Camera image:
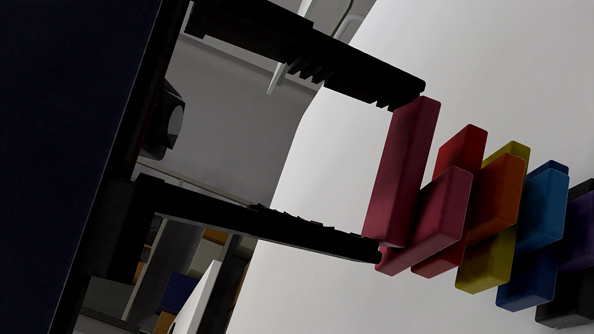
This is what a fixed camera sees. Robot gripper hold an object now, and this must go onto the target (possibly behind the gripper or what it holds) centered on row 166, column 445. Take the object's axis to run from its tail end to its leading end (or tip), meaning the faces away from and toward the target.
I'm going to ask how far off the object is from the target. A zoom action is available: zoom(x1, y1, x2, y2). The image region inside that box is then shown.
zoom(280, 84, 530, 334)
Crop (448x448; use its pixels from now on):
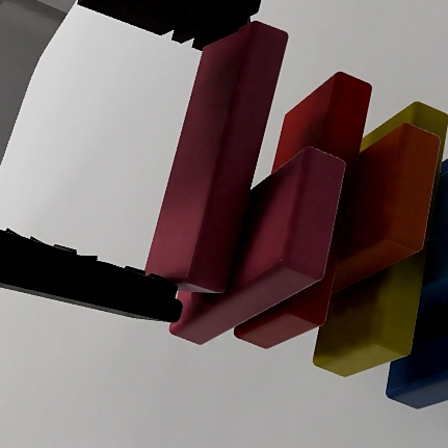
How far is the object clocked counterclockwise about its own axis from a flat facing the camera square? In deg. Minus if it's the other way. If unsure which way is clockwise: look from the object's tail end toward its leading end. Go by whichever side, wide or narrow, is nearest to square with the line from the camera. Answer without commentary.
13
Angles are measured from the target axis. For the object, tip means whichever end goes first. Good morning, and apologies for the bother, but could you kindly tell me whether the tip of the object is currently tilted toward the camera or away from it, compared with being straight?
Away
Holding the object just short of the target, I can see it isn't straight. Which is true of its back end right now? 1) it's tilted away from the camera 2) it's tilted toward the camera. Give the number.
2
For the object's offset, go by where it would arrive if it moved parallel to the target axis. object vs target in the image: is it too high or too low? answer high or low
low
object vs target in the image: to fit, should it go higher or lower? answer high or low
high
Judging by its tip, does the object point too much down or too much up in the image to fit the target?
up
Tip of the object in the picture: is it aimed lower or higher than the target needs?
higher
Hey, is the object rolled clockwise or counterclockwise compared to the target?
clockwise
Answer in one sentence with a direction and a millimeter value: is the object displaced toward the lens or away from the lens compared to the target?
It is displaced 2.8 mm toward the lens.
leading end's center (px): (232,166)
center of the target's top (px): (296,148)
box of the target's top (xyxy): [255, 65, 339, 227]
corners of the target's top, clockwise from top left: (283,112), (339,65), (312,190), (255,227)
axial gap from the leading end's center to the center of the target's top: 9.7 mm
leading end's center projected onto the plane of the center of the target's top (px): (285,188)
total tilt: 7°
